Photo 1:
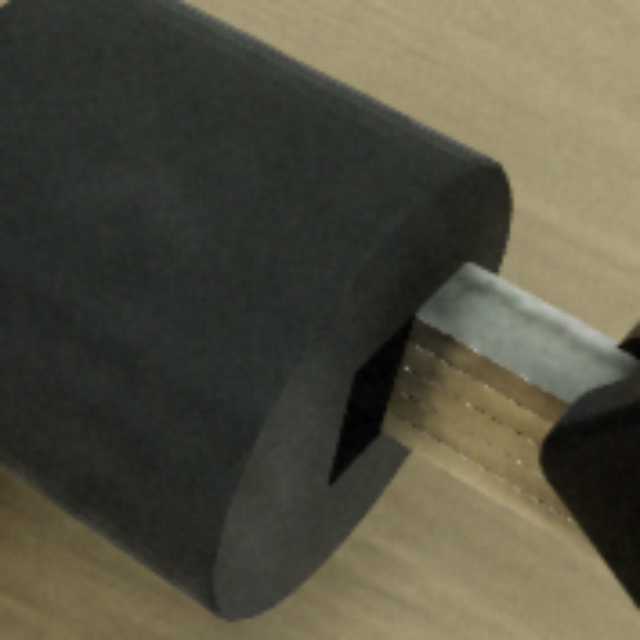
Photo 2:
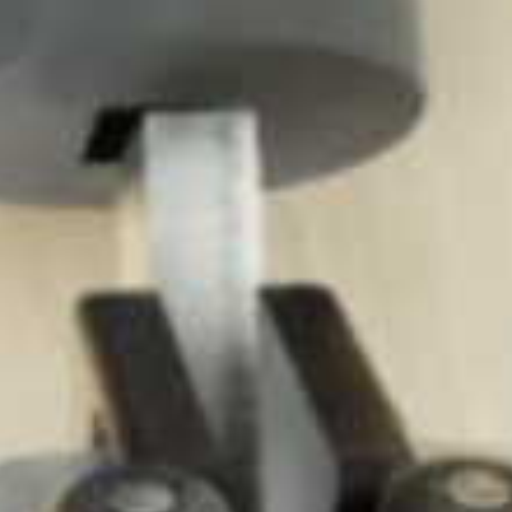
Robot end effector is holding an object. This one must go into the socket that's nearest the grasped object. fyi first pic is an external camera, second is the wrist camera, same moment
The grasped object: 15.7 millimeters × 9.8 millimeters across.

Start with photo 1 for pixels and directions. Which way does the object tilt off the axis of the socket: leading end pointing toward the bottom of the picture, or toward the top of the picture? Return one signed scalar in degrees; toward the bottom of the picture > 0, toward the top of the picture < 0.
0
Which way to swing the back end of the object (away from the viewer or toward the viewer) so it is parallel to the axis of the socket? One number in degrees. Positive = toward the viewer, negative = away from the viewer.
0
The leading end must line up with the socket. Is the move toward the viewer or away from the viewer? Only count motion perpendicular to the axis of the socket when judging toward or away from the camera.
away
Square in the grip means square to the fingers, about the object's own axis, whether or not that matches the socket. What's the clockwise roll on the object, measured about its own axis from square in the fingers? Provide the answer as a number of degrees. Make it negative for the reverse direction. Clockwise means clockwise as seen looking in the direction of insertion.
2
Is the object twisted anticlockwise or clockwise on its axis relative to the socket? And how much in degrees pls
1° clockwise
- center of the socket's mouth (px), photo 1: [372, 400]
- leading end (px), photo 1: [421, 345]
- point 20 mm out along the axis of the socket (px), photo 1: [550, 505]
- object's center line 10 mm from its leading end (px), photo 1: [512, 398]
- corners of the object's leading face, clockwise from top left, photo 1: [411, 310], [466, 258], [430, 377], [377, 429]
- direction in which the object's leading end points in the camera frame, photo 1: [-0.80, -0.49, 0.34]
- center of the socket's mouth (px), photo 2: [150, 135]
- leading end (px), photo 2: [182, 135]
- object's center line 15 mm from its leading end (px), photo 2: [190, 294]
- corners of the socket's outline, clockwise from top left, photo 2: [101, 107], [227, 104], [194, 161], [79, 164]
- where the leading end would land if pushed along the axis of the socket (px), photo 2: [181, 107]
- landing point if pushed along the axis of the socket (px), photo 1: [397, 332]
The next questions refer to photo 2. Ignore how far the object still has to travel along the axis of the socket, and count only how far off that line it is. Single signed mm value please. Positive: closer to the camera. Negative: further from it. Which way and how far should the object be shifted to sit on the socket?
-8
